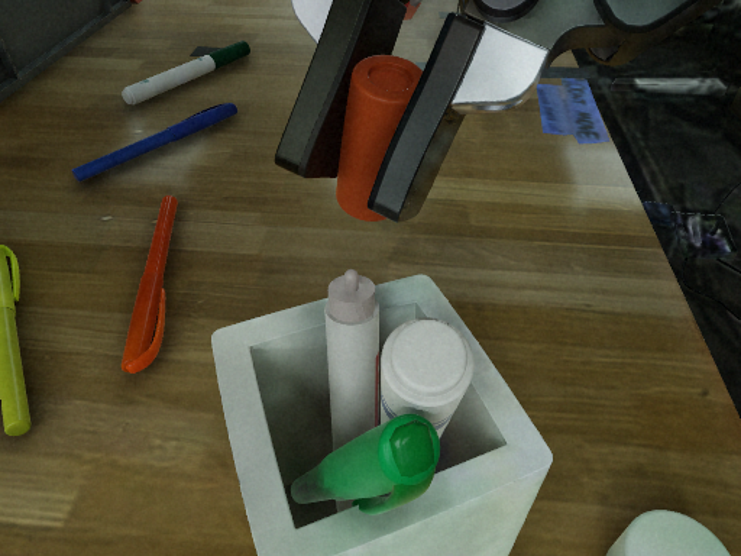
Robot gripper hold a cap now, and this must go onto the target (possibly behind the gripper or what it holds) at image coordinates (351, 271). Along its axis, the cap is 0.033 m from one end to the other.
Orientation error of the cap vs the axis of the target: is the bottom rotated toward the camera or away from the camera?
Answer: Away
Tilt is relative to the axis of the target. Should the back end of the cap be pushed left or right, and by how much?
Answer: Left, 7.0°
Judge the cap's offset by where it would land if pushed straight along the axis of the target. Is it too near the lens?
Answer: No
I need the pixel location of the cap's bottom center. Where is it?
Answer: [368, 196]
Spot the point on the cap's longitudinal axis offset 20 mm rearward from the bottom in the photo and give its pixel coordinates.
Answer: [381, 130]
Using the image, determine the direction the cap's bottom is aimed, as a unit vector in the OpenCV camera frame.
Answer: [-0.13, 0.56, 0.82]
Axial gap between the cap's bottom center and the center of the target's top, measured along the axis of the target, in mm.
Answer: 16.8 mm
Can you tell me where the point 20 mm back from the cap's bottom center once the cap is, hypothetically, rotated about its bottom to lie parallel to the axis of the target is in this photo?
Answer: [368, 118]
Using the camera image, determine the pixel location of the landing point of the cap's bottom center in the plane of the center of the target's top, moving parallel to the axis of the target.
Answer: [369, 250]
